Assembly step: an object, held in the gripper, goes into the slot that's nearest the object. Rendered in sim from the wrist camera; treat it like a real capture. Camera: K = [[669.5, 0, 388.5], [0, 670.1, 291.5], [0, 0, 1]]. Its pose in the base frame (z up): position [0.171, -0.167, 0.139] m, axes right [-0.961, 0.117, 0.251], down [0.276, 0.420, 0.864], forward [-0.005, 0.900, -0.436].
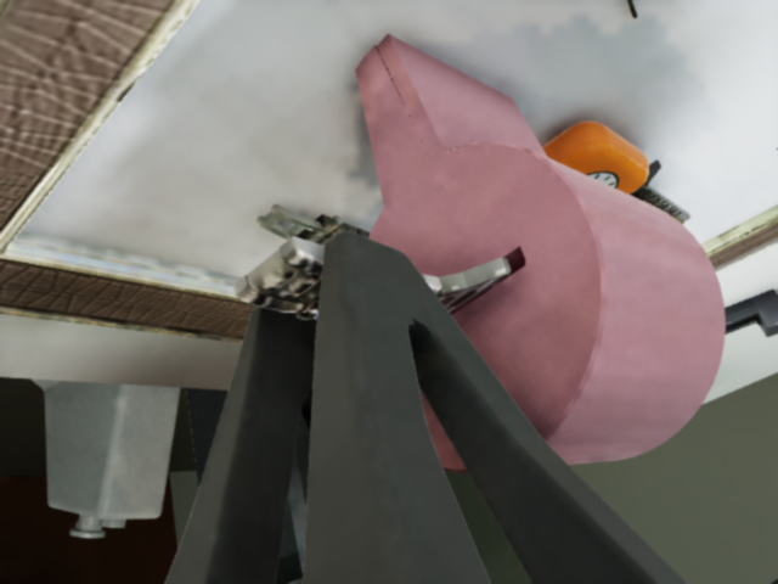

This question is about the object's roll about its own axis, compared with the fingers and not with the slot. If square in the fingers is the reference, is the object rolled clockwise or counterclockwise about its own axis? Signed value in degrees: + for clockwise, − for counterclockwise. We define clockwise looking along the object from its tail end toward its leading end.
0
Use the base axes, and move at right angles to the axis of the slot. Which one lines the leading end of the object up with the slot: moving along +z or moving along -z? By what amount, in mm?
-z, 1.6 mm
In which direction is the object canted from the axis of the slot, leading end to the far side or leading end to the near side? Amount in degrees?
Near side, 1 degree
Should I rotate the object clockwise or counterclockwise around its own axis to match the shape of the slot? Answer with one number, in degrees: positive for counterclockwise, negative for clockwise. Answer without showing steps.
1
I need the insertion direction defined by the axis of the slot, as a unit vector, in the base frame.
[-0.67, 0.74, 0.00]
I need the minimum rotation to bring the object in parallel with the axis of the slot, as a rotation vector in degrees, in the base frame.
[-1, -1, -1]
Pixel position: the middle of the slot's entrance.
x=454, y=303
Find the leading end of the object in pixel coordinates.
x=442, y=312
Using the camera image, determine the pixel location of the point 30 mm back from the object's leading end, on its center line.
x=299, y=288
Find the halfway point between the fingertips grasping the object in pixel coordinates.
x=326, y=278
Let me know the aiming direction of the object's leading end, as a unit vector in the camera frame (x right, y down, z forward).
[0.74, 0.14, 0.65]
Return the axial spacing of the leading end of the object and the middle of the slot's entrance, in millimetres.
2.5 mm
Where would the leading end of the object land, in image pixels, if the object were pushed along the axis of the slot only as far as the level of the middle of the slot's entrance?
x=452, y=313
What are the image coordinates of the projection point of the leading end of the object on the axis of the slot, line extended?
x=444, y=301
